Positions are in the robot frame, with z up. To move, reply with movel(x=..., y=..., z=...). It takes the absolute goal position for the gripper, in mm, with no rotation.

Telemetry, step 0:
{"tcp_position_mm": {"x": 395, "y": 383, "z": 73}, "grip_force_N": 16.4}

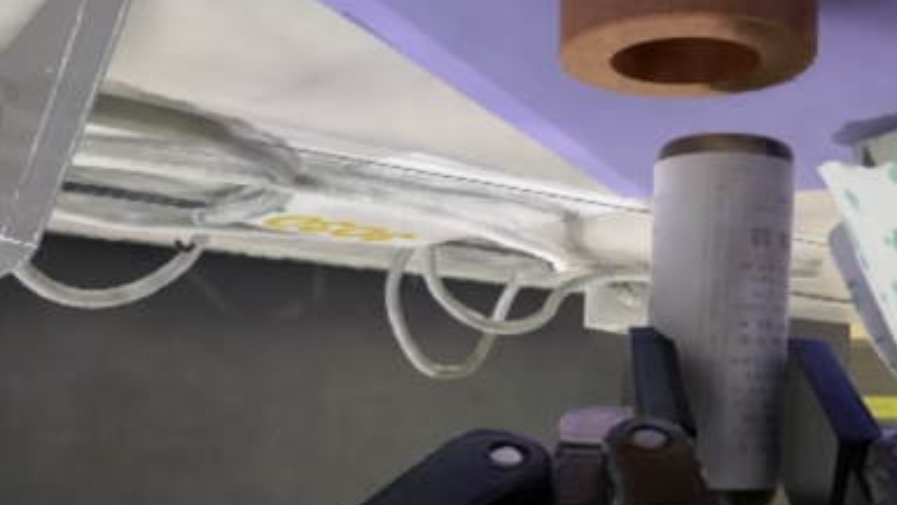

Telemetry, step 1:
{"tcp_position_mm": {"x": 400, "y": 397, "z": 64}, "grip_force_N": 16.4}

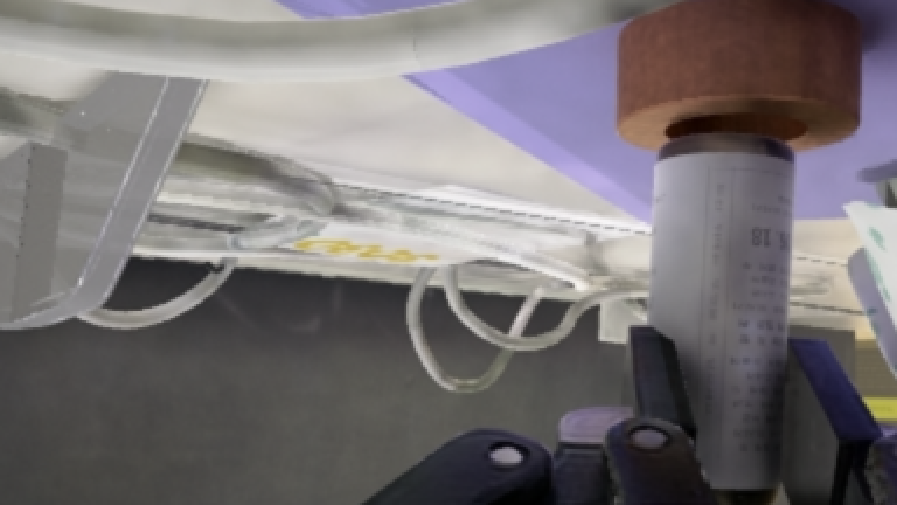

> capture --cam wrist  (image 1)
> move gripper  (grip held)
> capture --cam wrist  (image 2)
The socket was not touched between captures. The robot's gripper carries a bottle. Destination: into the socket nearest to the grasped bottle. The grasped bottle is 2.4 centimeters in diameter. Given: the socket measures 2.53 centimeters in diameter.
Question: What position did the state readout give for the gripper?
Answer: {"x": 400, "y": 397, "z": 64}

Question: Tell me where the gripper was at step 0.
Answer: {"x": 395, "y": 383, "z": 73}

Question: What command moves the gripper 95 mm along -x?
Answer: movel(x=305, y=397, z=64)
